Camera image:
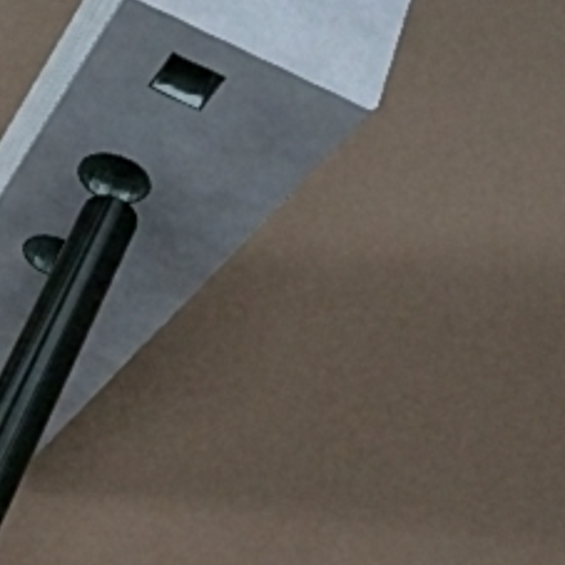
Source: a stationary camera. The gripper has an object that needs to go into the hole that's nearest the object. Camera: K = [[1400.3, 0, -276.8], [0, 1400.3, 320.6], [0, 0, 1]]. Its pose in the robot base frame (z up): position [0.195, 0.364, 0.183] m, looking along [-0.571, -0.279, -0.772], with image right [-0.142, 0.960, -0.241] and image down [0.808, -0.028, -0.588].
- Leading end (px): (109, 216)
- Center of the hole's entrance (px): (114, 178)
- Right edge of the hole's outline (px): (146, 190)
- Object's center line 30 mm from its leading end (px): (8, 430)
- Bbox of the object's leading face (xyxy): [81, 194, 138, 238]
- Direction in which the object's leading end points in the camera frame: [0.46, -0.68, 0.57]
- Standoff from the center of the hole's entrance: 2 mm
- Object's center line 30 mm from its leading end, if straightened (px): (10, 458)
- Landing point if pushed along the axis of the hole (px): (115, 201)

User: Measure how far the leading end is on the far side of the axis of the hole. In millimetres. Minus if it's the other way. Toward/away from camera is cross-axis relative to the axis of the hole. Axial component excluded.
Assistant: 3

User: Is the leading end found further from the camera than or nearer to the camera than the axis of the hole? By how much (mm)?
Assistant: Further, 3 mm

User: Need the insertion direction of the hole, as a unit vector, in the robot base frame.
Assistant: [-0.95, 0.31, 0.00]

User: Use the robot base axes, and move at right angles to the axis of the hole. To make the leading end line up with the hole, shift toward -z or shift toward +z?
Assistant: +z

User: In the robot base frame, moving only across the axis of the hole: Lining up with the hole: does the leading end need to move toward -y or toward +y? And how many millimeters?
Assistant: 0 mm

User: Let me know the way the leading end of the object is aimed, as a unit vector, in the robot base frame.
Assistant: [-0.94, 0.30, -0.15]

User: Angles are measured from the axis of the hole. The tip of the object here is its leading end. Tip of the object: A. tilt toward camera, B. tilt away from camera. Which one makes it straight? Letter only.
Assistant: A

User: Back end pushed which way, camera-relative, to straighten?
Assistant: Away from the camera.

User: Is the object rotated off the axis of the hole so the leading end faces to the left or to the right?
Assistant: Right

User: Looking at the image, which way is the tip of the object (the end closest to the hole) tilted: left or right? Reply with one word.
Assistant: right
